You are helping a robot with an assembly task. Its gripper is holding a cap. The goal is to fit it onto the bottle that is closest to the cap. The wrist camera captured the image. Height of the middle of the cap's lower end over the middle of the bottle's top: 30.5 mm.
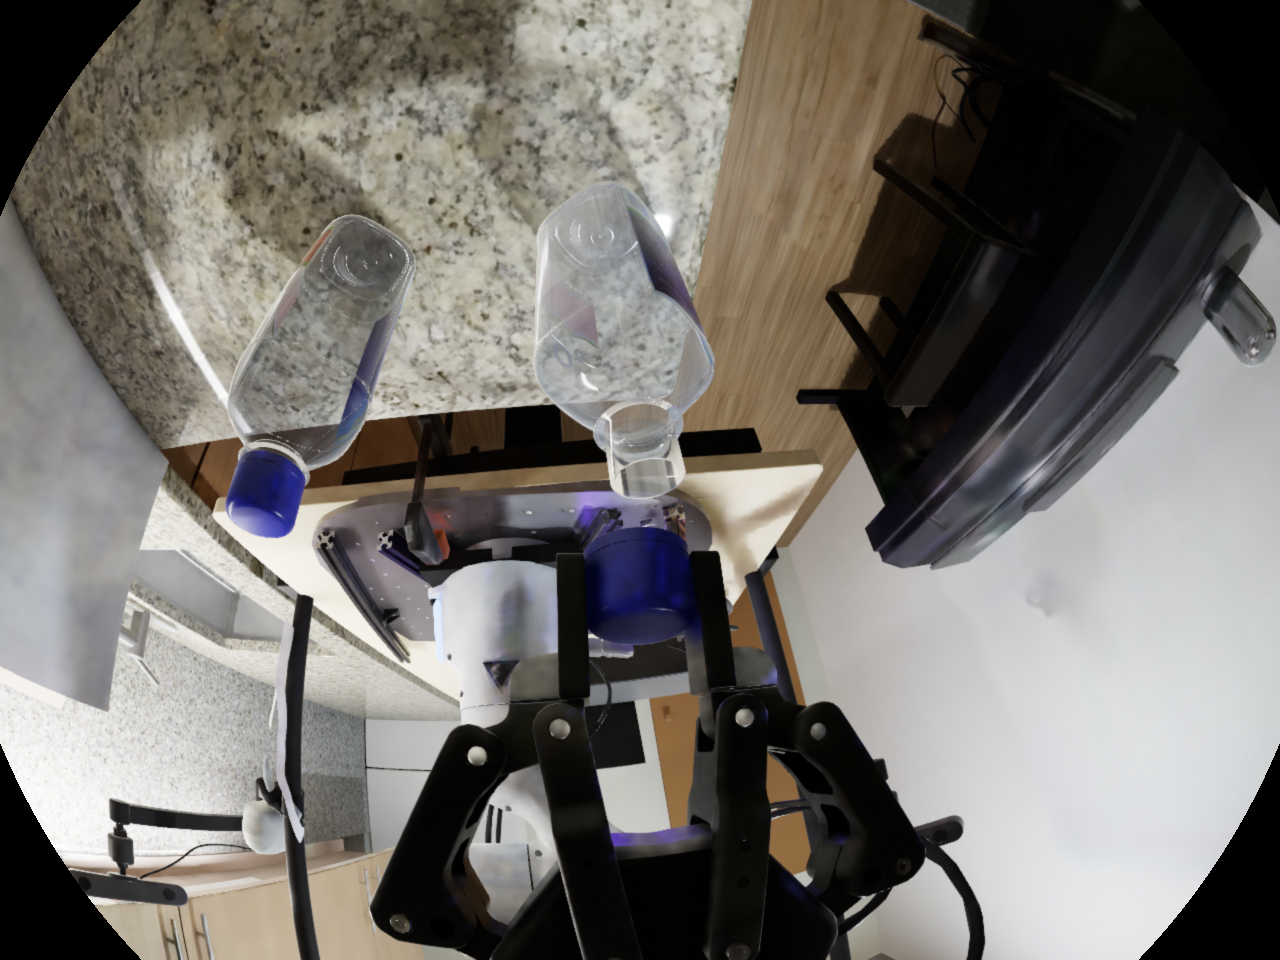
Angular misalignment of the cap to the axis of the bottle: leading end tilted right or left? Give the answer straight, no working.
Right
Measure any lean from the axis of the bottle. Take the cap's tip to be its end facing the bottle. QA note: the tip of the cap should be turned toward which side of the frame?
Left
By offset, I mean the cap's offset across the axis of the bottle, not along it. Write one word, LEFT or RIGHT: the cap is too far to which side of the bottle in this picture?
LEFT
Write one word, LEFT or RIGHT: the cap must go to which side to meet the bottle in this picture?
RIGHT
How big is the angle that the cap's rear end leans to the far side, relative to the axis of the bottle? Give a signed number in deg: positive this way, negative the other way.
-7
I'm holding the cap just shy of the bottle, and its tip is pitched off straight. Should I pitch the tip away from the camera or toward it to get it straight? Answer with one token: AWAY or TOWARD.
TOWARD
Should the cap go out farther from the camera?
Yes
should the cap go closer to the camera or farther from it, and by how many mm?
farther from the camera, 7.6 mm
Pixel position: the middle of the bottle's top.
(648, 478)
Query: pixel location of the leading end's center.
(635, 556)
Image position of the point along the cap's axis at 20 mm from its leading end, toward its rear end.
(641, 621)
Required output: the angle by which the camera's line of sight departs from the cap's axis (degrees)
59 degrees
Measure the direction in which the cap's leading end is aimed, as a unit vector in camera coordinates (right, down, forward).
[-0.08, -0.76, 0.64]
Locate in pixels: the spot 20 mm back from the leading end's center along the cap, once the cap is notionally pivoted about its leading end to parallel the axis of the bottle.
(646, 623)
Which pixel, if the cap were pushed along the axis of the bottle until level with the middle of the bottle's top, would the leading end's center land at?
(622, 469)
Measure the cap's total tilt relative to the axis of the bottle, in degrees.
7 degrees
